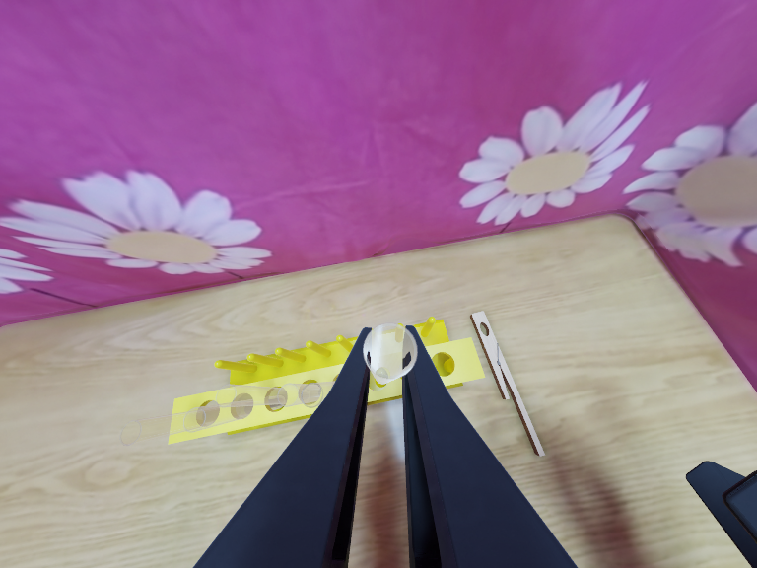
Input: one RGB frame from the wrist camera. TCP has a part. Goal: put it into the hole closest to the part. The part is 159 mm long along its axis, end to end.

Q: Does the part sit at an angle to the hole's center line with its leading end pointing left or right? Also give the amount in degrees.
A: Left, 3°
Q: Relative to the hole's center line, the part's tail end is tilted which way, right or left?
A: Right
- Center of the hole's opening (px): (376, 377)
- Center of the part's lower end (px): (382, 375)
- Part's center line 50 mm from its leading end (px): (383, 372)
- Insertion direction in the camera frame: [0.06, 0.40, 0.92]
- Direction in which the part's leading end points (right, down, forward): [0.00, 0.39, 0.92]
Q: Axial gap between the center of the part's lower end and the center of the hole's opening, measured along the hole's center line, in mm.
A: Unclear when looking along the axis: roughly 12 to 38 mm. A look from the side would settle it.
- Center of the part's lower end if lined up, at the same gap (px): (374, 376)
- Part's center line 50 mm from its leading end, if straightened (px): (379, 372)
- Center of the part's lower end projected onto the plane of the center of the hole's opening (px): (383, 376)
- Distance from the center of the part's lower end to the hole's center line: 6.8 mm
